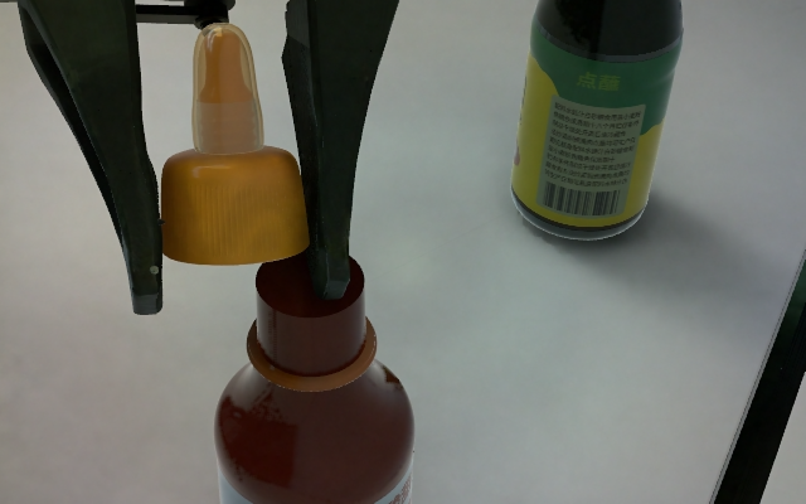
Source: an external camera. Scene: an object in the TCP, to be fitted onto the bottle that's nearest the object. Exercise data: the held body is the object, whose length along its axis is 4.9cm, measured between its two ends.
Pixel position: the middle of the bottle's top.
(310, 279)
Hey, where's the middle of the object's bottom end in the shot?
(235, 247)
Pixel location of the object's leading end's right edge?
(309, 244)
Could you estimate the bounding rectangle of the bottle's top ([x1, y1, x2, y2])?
[255, 244, 364, 317]
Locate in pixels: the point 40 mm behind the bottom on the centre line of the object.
(226, 67)
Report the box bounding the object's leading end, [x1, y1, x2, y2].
[161, 231, 309, 266]
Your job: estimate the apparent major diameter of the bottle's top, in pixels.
109 px
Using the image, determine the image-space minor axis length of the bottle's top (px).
73 px
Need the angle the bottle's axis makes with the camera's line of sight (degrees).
47°
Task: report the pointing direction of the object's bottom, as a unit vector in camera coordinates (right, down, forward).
[0.02, 0.97, 0.24]
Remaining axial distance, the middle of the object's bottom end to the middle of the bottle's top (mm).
7.6 mm
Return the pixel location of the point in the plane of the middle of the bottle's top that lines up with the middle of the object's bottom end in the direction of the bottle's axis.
(237, 273)
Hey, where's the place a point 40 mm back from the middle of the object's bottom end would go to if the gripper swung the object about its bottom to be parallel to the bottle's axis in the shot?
(227, 99)
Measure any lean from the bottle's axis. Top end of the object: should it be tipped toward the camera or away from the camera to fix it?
toward
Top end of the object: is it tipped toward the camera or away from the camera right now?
away
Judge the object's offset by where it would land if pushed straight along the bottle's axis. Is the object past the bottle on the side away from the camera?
Yes
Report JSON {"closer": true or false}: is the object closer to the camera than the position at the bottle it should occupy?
{"closer": false}
